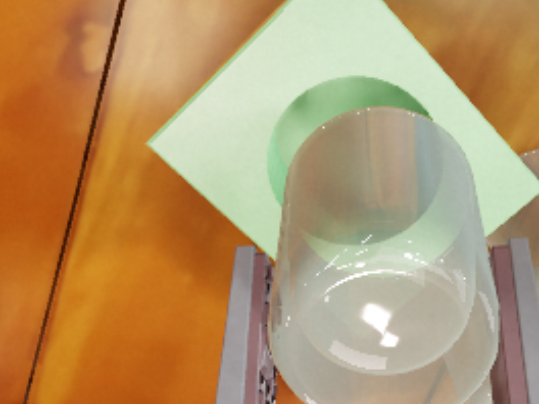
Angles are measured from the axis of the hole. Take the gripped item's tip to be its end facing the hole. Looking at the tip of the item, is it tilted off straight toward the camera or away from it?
Toward
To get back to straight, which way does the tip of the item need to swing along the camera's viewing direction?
Away from the camera
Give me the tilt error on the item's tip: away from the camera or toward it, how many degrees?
Toward the camera, 2.8°
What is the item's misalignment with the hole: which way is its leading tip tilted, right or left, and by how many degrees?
Right, 3.5 degrees
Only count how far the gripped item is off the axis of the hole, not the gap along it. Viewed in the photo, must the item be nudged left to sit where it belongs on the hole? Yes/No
Yes
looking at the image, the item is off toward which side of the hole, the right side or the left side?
the right side
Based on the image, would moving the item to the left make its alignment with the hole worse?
No
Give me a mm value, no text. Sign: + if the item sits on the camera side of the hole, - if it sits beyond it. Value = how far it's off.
-2.7
